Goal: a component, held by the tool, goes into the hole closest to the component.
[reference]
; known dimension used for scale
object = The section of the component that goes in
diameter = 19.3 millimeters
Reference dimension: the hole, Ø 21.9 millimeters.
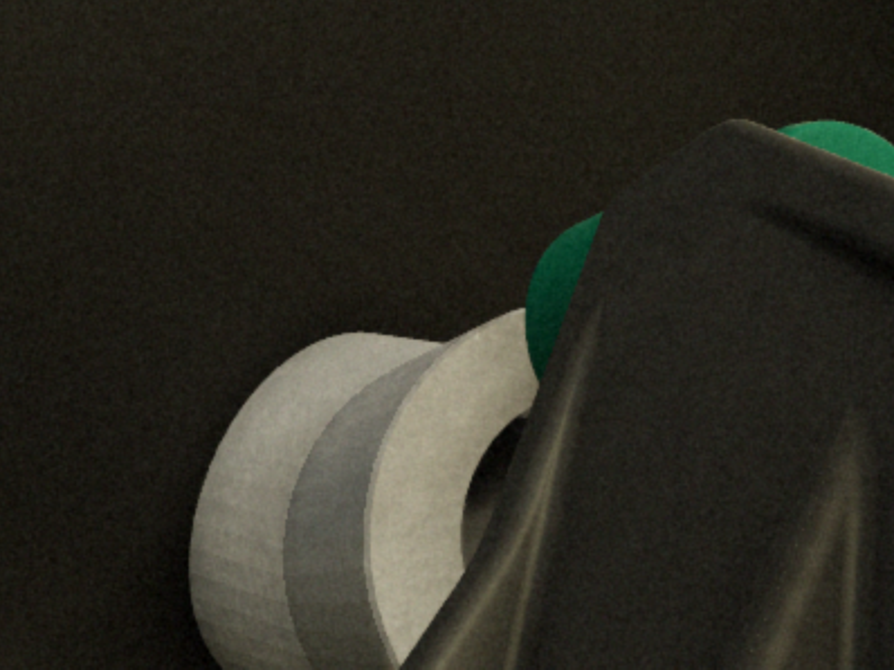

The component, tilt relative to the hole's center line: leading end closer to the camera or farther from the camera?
Closer
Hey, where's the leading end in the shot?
(619, 334)
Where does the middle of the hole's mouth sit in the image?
(597, 534)
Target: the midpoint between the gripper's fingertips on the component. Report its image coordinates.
(793, 240)
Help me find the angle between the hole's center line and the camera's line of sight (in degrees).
23.4°
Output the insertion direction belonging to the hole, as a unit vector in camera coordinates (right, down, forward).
[-0.39, 0.27, 0.88]
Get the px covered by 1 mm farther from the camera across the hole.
12.1
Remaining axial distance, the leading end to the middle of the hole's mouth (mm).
10.5 mm
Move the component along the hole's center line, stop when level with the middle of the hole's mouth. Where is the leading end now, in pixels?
(564, 355)
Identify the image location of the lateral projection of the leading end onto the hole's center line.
(656, 526)
